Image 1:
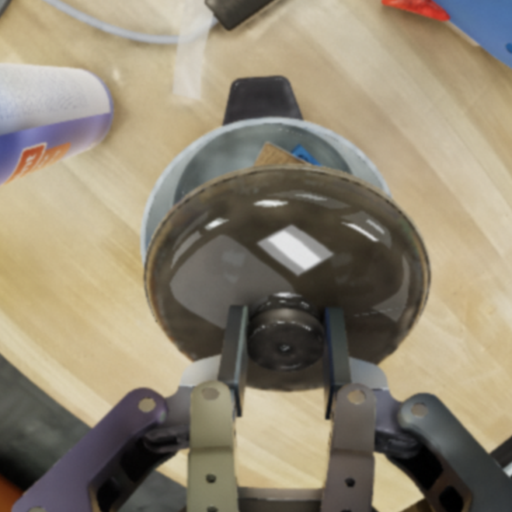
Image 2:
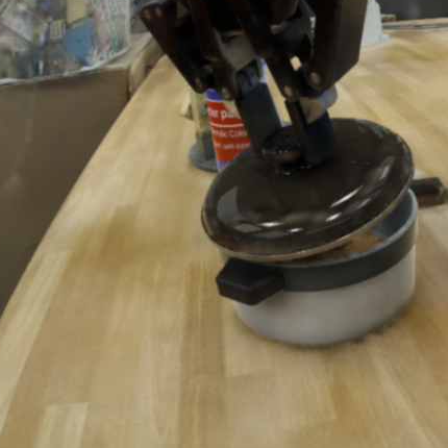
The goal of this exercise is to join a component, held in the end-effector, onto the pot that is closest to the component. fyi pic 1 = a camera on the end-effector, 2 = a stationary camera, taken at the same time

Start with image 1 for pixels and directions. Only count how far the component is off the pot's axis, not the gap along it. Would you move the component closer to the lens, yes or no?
Yes
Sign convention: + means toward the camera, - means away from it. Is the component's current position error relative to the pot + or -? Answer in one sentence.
The error is -.
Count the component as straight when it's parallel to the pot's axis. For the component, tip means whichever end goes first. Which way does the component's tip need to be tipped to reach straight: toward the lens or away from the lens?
Away from the lens, by 12°.
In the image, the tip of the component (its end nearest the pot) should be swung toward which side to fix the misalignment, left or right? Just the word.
left
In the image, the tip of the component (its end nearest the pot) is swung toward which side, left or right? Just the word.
right
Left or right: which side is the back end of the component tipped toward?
Left
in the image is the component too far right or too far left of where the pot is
too far right
